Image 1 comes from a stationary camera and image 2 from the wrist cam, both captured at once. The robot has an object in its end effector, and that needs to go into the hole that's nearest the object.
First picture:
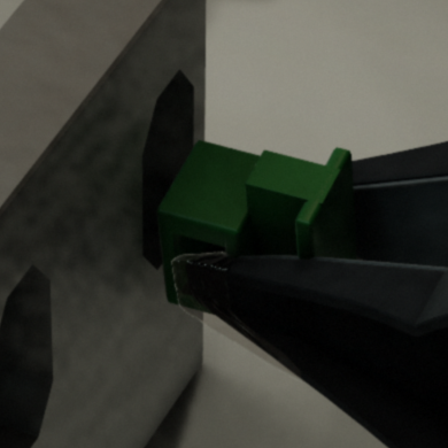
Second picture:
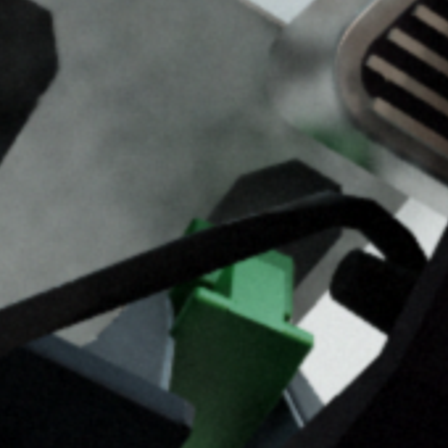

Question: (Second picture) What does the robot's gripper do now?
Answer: Swing the object's back end 2 degrees left, pivoting on its leading end. Move the object 6.6 mm right and 7.0 mm towards the camera. Then slide it straight in.
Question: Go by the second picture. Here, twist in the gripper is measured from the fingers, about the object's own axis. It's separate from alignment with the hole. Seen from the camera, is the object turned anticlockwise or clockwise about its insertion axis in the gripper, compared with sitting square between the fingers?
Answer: Anticlockwise
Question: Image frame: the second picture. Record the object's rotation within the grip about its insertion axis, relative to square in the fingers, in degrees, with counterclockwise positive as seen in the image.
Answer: +6°
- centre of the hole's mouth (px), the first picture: [168, 171]
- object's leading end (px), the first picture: [180, 220]
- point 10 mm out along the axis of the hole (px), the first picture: [213, 185]
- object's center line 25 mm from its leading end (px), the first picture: [295, 251]
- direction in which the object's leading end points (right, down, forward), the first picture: [-0.91, -0.24, 0.33]
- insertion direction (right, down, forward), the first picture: [-0.90, -0.29, 0.33]
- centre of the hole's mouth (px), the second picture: [254, 250]
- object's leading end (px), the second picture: [215, 286]
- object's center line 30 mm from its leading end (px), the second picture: [201, 394]
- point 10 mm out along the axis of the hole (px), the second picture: [250, 282]
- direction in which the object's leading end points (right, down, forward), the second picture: [0.05, -0.44, 0.89]
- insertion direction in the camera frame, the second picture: [0.10, -0.45, 0.89]
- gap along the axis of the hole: 4.3 mm
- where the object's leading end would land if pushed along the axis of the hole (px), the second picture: [217, 272]
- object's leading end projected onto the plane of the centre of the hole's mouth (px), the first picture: [161, 214]
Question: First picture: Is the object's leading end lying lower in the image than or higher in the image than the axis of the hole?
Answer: lower
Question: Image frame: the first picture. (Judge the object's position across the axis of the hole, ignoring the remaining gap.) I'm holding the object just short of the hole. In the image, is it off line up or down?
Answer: down
